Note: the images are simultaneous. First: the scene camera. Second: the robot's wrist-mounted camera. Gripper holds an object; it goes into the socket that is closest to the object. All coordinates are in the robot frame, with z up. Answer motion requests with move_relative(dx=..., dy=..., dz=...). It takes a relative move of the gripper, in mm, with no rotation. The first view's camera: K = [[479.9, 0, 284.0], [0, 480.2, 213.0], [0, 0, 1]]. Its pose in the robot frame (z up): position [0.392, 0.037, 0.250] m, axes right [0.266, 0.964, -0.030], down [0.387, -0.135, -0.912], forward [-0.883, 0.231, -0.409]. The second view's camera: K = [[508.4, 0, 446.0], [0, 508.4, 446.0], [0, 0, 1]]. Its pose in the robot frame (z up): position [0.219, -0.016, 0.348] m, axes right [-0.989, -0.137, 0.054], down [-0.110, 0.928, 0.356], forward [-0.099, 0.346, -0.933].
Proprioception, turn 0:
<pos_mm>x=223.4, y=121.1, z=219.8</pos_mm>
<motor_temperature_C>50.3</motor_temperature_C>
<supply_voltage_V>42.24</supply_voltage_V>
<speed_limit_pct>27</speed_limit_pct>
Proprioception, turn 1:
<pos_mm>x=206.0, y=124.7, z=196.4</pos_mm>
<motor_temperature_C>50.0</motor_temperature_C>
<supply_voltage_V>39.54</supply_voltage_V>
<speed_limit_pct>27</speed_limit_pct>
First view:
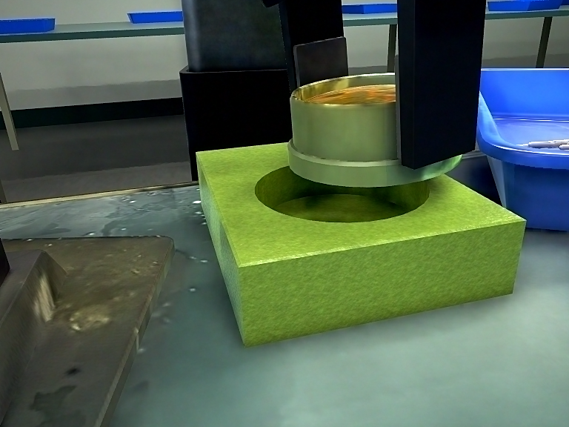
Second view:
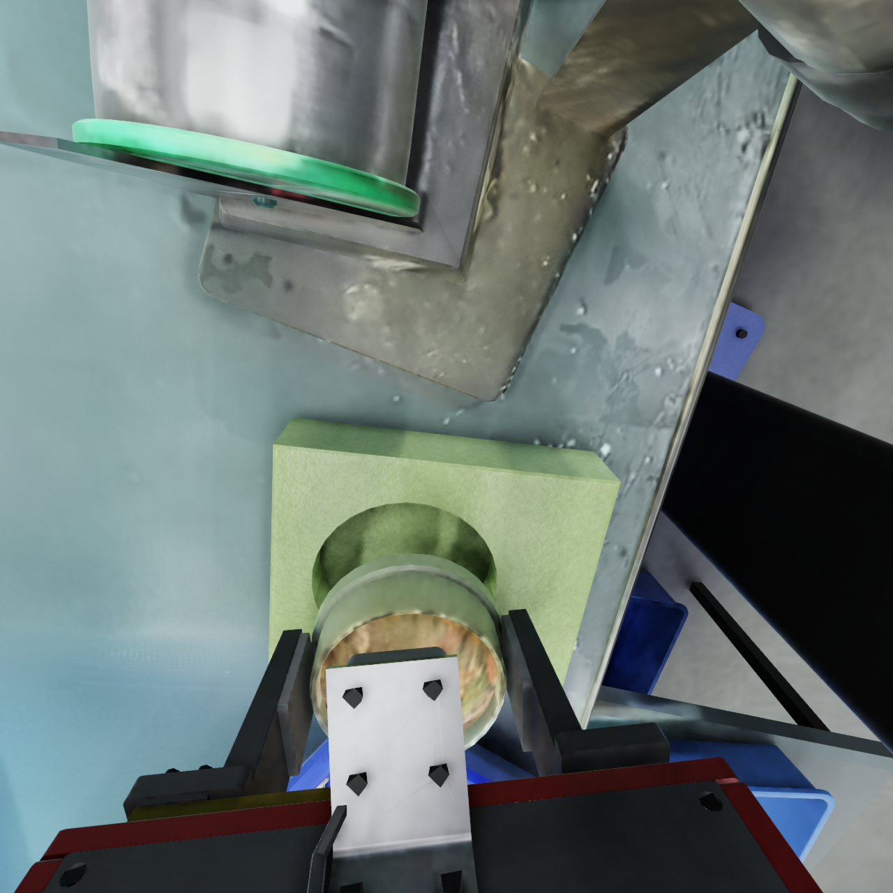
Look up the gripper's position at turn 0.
x=223.4, y=121.1, z=219.8

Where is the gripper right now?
x=206.0, y=124.7, z=196.4
